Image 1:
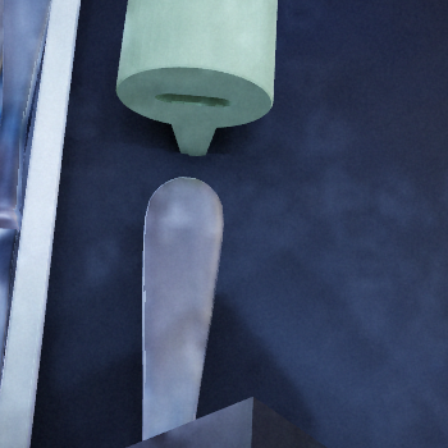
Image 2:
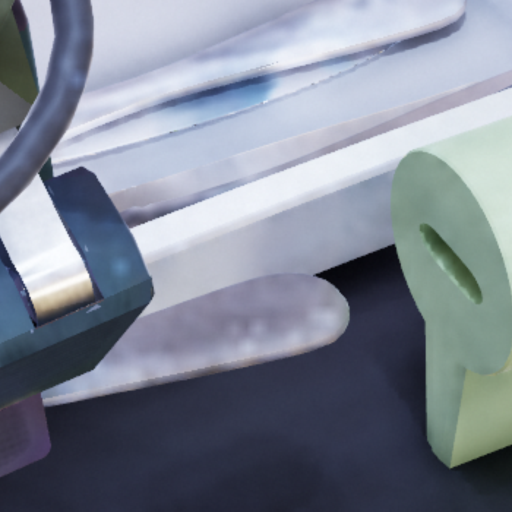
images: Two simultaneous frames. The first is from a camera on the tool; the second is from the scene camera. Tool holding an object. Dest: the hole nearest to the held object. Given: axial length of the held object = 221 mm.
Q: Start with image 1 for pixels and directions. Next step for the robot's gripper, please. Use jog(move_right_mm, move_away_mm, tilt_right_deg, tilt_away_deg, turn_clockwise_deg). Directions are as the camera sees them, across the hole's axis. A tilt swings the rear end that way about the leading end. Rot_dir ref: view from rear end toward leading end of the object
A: jog(-0.1, 1.5, 0, 6, 0)
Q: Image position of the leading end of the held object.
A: [187, 177]
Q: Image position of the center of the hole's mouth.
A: [194, 100]
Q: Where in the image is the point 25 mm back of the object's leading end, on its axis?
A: [180, 266]
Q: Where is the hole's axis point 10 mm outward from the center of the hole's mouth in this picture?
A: [191, 132]
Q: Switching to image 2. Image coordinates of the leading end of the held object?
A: [342, 297]
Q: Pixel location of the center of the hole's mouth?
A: [450, 263]
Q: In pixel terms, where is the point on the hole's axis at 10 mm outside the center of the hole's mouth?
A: [405, 279]
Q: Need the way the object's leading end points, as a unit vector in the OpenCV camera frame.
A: [0.89, -0.23, 0.40]
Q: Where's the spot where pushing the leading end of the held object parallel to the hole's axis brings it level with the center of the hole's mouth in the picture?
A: [451, 257]
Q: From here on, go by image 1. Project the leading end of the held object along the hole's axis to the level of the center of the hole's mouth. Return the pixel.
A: [194, 98]
